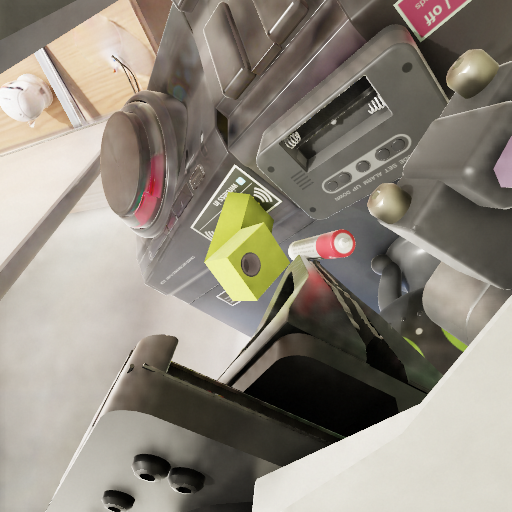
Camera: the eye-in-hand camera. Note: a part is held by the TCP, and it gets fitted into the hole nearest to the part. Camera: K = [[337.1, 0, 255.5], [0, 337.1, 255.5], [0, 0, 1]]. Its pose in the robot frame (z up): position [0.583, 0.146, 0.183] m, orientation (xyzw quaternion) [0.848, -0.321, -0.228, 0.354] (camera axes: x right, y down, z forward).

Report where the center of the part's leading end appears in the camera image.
(297, 251)
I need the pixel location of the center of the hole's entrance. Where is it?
(251, 264)
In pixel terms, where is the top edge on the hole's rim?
(249, 253)
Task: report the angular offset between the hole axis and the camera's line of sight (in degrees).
36.2
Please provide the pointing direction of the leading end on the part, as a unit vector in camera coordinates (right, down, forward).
[-0.26, 0.06, 0.96]
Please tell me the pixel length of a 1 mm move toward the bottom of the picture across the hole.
1.9
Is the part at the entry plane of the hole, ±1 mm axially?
no
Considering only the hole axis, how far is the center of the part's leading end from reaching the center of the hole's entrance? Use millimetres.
27 mm
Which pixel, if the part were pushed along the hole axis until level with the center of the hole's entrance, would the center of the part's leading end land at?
(263, 257)
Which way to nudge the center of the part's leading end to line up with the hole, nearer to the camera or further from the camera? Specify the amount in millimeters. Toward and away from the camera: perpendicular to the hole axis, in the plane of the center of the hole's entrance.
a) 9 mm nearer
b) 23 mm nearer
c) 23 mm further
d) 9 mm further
a
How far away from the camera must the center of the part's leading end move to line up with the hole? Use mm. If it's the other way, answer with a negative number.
-9
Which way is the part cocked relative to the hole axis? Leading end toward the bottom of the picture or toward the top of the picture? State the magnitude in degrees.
0.0 degrees
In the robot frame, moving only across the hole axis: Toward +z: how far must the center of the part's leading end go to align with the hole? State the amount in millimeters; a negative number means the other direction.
7
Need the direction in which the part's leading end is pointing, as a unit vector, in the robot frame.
[-0.80, -0.28, -0.54]
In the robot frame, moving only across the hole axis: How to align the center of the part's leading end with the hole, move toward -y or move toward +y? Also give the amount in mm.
5 mm +y
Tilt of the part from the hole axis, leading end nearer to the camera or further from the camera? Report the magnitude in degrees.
21.6 degrees further
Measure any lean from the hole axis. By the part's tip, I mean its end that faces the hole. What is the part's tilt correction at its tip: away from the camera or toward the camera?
The tip needs 21.6° toward the camera.
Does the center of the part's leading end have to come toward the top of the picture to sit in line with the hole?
no
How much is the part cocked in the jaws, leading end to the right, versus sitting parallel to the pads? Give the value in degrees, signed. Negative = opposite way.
-0.2
